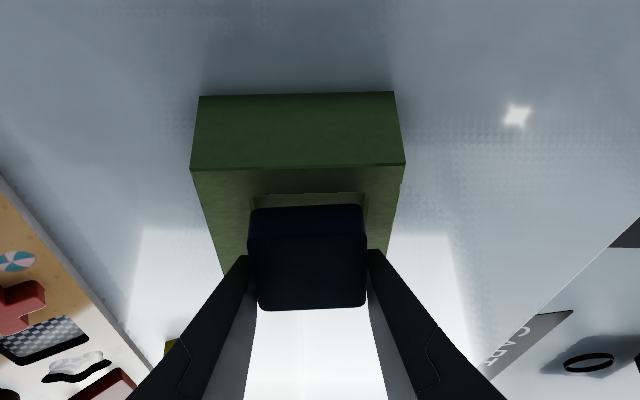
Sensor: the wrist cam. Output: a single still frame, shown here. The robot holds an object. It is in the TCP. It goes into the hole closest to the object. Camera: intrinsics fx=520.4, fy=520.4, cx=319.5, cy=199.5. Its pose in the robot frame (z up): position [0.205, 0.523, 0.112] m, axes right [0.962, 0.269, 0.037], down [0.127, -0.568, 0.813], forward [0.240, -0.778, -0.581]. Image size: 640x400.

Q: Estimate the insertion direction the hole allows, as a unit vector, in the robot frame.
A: [0.00, 0.00, -1.00]
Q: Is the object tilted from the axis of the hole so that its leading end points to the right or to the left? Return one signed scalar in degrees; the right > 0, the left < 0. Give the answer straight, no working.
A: +1
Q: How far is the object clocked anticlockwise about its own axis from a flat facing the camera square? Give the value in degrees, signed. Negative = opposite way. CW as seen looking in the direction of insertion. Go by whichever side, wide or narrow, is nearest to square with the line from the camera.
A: +3
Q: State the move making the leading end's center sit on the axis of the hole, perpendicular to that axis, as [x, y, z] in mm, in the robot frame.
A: [0.3, 0.4, 0.0]
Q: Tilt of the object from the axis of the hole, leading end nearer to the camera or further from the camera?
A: further
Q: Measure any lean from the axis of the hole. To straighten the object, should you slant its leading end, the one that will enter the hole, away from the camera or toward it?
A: toward
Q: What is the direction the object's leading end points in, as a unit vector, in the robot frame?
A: [0.07, -0.22, -0.97]
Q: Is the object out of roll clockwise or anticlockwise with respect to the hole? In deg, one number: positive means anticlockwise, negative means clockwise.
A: +2
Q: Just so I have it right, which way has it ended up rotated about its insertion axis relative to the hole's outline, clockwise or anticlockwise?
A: Anticlockwise
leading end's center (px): (309, 244)
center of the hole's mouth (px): (310, 226)
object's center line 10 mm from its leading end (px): (309, 270)
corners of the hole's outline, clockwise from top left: (247, 195), (370, 191), (362, 252), (259, 256)
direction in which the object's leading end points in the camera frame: [-0.02, -0.66, 0.75]
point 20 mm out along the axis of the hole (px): (311, 287)
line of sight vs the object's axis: 46 degrees
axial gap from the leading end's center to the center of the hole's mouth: 0.61 cm
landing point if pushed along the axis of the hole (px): (308, 227)
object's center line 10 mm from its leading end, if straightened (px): (310, 275)
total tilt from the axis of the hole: 13 degrees
